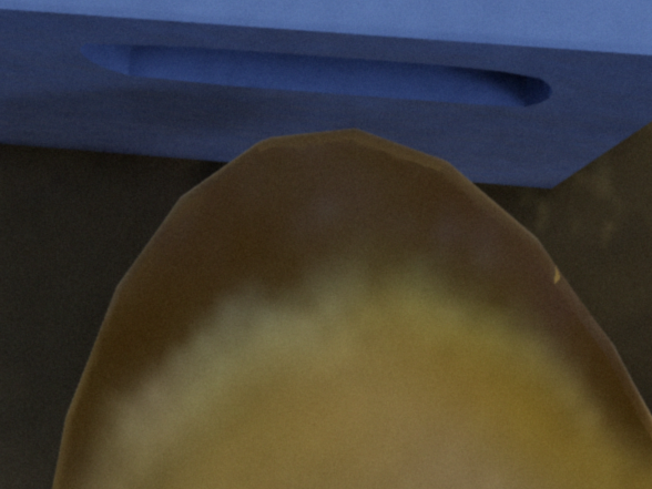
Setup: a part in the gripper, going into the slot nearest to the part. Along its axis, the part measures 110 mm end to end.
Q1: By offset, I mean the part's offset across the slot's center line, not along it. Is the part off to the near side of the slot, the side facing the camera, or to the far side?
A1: near

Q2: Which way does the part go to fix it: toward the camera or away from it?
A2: Away from the camera, 3 mm.

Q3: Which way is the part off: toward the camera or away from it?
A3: Toward the camera, 3 mm.

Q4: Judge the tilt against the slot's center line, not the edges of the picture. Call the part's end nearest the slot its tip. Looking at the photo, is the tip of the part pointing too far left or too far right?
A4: It's pointing too far left.

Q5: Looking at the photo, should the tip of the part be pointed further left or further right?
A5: It should be pointed further right.
